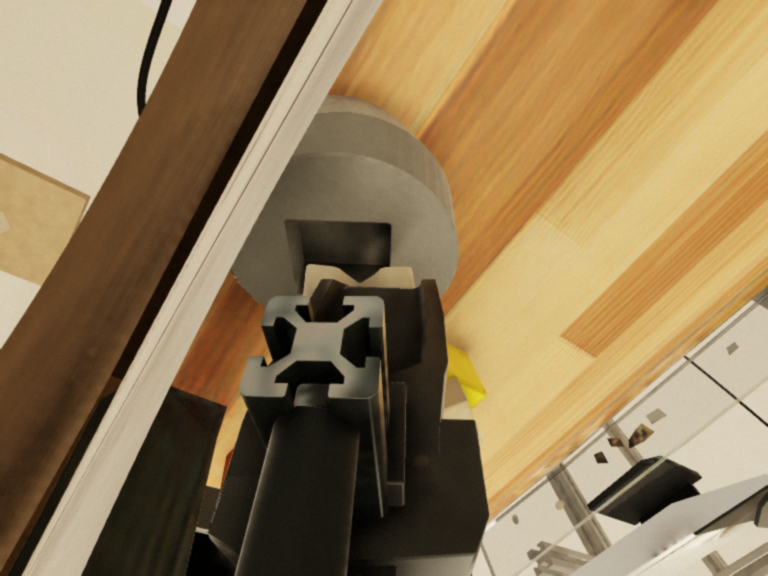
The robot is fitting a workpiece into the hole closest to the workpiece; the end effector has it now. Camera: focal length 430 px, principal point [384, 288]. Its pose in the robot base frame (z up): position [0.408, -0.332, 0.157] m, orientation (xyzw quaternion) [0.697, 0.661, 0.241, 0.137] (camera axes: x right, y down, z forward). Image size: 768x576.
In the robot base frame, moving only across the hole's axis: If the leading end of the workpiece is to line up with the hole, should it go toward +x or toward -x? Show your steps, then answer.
Move to the right ≈ -5.9 mm, along [0.15, 0.98, 0.14]
Move further from the camera ≈ 3.4 mm, along [0.96, -0.11, -0.27]
x: -5.9 × 0.15 + 3.4 × 0.96 = 2.4 mm
Final answer: +x
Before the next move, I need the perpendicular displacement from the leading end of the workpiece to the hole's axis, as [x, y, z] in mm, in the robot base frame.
[2.4, -6.1, -1.7]
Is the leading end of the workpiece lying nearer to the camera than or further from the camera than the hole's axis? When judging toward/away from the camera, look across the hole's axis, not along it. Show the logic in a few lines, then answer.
Leading end at [358, 302], hole at [340, 261]
Gap along the axis ≈ 18.2 mm
Pushed straight in, it lands at [362, 255]
Its miss has a component of 9.0 px nearer to the camera
Scale that way ≈ 2.65 px/mm
Offset = 9.0 / 2.65 = 3.4 mm
Final answer: Nearer
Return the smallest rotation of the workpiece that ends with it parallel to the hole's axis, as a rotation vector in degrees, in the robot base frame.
[5, 3, -1]
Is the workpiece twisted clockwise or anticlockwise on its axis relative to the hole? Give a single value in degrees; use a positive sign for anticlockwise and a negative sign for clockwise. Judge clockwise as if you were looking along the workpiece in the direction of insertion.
-3
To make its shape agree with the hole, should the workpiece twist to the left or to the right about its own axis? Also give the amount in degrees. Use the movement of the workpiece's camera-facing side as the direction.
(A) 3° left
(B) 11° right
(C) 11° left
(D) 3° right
A
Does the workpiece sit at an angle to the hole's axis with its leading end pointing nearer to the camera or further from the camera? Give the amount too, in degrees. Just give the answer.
Further, 4°
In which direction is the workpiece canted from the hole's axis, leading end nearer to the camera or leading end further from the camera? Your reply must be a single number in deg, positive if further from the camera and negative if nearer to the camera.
4
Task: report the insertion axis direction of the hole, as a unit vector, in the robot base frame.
[-0.25, 0.18, -0.95]
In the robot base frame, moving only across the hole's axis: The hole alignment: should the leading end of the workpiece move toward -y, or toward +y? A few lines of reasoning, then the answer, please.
Move to the right ≈ -5.9 mm, along [0.15, 0.98, 0.14]
Move further from the camera ≈ 3.4 mm, along [0.96, -0.11, -0.27]
y: -5.9 × 0.98 + 3.4 × -0.11 = -6.2 mm
Final answer: -y
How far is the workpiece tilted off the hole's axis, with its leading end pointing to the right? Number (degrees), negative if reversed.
-5
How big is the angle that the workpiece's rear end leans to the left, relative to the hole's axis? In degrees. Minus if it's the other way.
-5
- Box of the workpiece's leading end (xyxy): [306, 263, 413, 336]
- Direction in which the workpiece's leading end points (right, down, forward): [-0.06, -0.67, 0.74]
